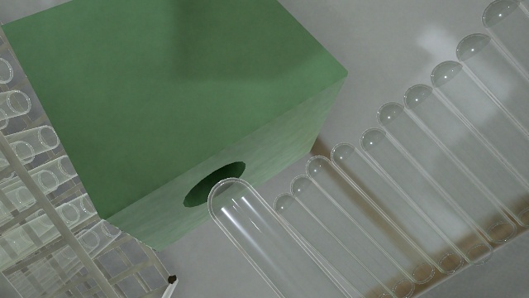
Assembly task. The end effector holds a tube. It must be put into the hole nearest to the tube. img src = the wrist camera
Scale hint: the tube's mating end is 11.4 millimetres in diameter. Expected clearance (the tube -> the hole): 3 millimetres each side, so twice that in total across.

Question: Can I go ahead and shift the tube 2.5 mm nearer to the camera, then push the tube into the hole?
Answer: No. That move goes the wrong way. Tilt the tube's rear end 7 degrees to the left and 7 degrees nearer to the camera, pivoting on its leading end. Shift the tube 2.5 mm further from the camera. Then guide it straight in.
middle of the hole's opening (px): (215, 184)
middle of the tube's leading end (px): (216, 184)
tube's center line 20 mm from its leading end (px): (275, 251)
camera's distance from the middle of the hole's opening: 7.6 cm
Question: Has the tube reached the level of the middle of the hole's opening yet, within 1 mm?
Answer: yes
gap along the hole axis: 0.8 mm
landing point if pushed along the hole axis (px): (214, 181)
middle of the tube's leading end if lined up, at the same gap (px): (217, 187)
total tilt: 9 degrees
